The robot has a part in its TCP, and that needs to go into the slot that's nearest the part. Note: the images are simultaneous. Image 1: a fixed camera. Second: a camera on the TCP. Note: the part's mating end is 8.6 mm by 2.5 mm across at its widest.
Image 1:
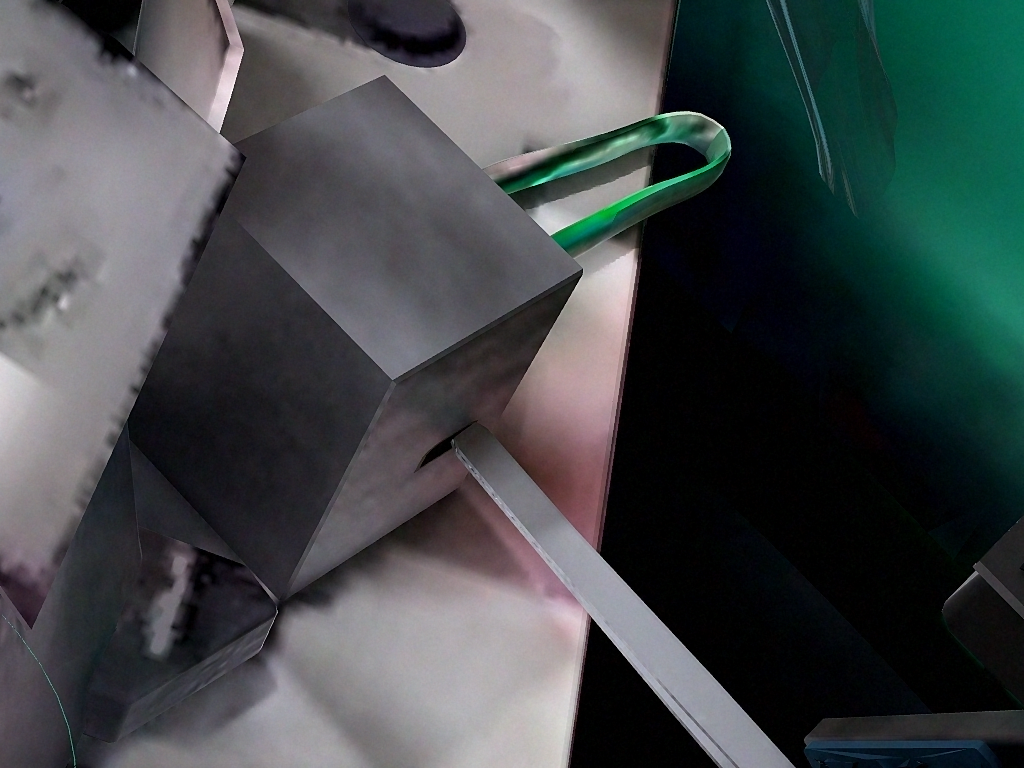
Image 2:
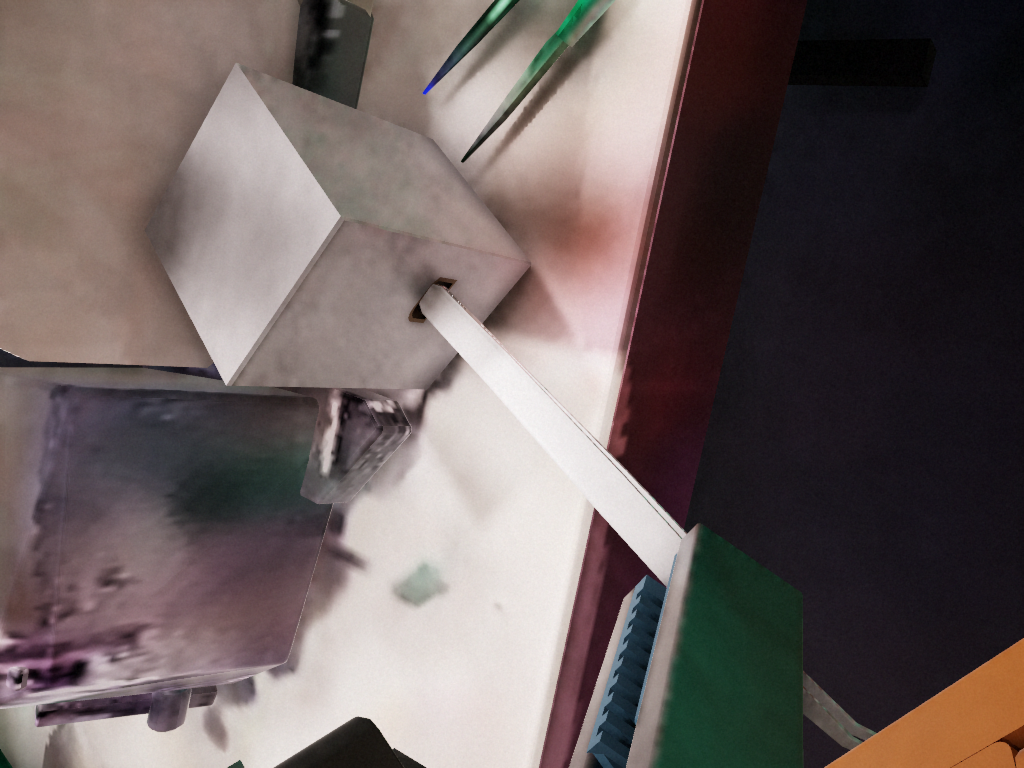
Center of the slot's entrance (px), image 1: (446, 444)
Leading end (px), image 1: (463, 431)
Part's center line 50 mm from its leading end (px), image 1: (657, 648)
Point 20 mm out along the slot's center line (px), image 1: (525, 525)
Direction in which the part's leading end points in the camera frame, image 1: [-0.67, -0.74, 0.10]
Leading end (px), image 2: (427, 294)
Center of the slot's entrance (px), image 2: (430, 300)
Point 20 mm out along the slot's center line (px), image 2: (474, 363)
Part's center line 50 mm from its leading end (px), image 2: (576, 450)
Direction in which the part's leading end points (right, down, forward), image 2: [-0.65, -0.69, 0.31]
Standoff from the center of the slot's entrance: 0.5 mm
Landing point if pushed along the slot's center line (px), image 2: (426, 292)
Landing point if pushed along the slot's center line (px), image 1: (461, 429)

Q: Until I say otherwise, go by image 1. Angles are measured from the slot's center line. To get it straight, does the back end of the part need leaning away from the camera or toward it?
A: Toward the camera

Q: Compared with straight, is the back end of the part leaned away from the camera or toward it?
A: Away from the camera

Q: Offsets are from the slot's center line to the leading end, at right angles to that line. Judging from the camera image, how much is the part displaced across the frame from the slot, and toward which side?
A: 3.7 mm toward the right

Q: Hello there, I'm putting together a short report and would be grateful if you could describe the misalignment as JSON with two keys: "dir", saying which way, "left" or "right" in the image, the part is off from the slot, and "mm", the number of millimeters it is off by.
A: {"dir": "right", "mm": 3.7}

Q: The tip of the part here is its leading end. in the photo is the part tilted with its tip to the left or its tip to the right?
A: right

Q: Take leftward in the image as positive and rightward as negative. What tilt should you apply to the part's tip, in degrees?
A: 2.5°

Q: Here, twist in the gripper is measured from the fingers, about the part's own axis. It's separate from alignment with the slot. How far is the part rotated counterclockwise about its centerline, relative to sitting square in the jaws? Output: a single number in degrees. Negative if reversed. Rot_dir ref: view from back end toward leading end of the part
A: -10.6

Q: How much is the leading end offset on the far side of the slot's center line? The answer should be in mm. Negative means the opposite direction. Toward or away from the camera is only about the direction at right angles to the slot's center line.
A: -0.9

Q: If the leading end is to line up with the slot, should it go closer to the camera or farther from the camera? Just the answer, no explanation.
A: Farther
